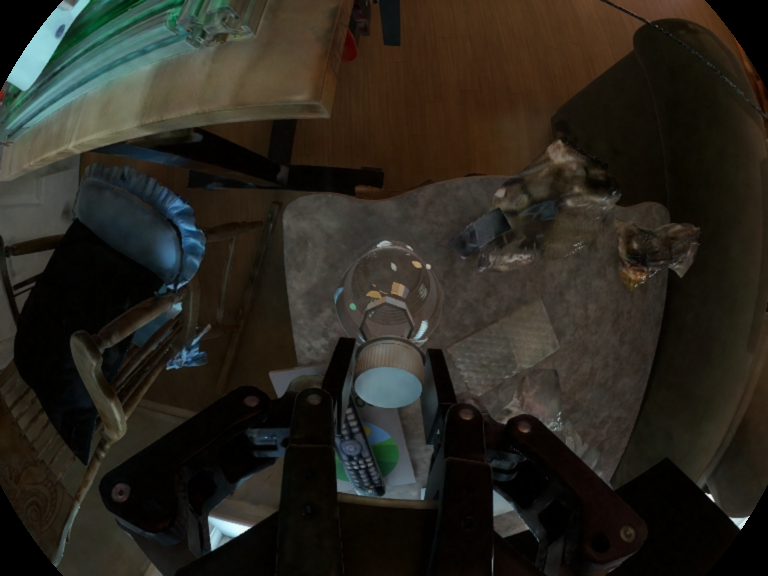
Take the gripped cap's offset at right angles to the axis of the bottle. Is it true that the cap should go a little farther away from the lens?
No

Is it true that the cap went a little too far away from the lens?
Yes

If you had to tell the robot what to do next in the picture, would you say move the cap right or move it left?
I'd say move it left.

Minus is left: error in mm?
2.5 mm

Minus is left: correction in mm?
-2.5 mm

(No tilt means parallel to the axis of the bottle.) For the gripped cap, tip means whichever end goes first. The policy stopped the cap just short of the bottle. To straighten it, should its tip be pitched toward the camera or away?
Its tip should be pitched away from the camera.
